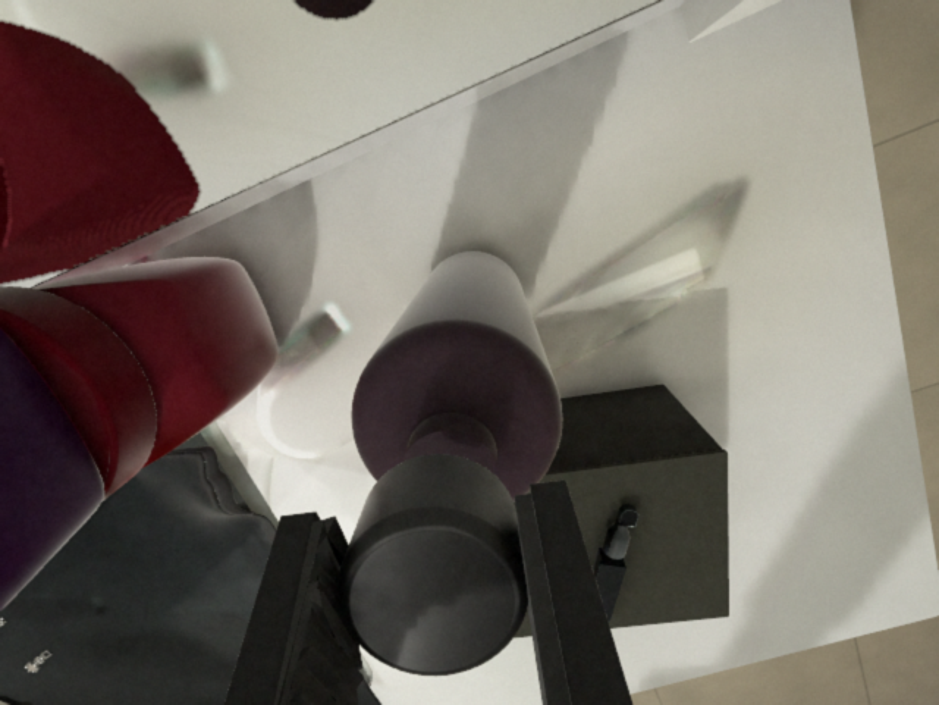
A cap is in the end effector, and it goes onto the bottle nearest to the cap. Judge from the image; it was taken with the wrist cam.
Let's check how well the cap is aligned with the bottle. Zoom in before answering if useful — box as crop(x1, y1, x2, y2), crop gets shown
crop(260, 370, 580, 690)
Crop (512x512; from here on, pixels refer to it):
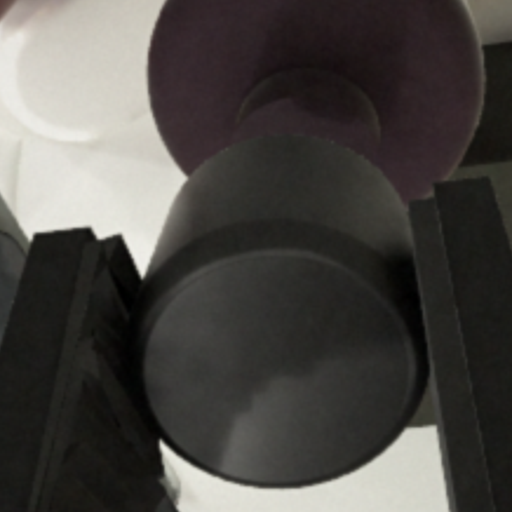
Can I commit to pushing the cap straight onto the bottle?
Not yet. Swing the cap's tail end 5 degrees away from the camera, pivoting on its leading end. Move the cap 3.1 mm away from the camera. Then slide it straight on.
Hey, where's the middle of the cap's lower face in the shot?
(288, 247)
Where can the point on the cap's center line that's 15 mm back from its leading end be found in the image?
(281, 321)
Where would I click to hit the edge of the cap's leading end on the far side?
(273, 352)
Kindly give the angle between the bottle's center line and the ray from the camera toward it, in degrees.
33
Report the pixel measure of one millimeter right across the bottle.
5.9
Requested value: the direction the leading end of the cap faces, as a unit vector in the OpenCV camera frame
[-0.01, -0.23, 0.97]
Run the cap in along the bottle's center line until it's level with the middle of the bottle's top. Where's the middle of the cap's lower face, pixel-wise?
(302, 149)
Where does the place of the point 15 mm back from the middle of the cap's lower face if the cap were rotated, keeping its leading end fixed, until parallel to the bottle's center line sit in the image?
(276, 329)
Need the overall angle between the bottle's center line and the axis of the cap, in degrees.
5
